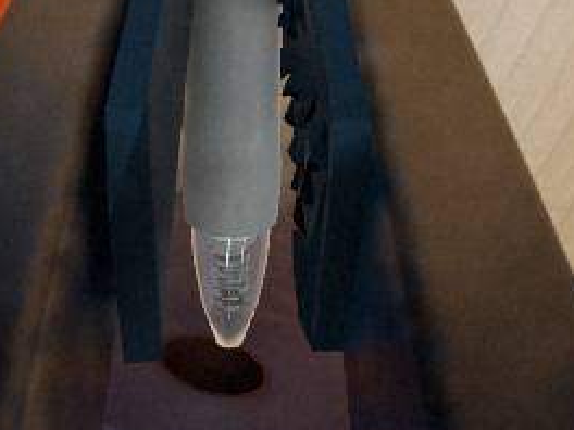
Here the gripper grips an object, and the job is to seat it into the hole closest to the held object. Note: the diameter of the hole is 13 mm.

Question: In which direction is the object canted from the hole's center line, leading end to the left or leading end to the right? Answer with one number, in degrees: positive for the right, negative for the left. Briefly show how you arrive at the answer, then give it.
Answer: Leading end at (229, 340)
30 mm back along its center line: (231, 118)
If it were straight, that would be at (296, 118)
The difference has a component of 61.2 px to the left
At about 8.81 px/mm, that's 61.2 / 8.81 = 6.9 mm
Its tail end leans asin(6.9 / 30) = 13° that way, so its leading end points to the right
Answer: 13
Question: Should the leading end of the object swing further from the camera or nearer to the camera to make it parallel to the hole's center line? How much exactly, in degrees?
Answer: Nearer, 8 deg
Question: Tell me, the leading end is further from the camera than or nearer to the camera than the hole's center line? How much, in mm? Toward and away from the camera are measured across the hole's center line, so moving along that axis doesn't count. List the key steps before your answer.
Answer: Leading end at (229, 340), hole at (212, 364)
Gap along the axis ≈ 1.8 mm
Pushed straight in, it lands at (225, 352)
Its miss has a component of 15.5 px further from the camera
Scale that way ≈ 3.81 px/mm
Offset = 15.5 / 3.81 = 4.1 mm
Answer: Further, 4.1 mm
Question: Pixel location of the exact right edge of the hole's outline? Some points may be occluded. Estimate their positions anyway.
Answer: (264, 379)
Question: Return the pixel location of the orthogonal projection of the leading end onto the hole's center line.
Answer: (216, 352)
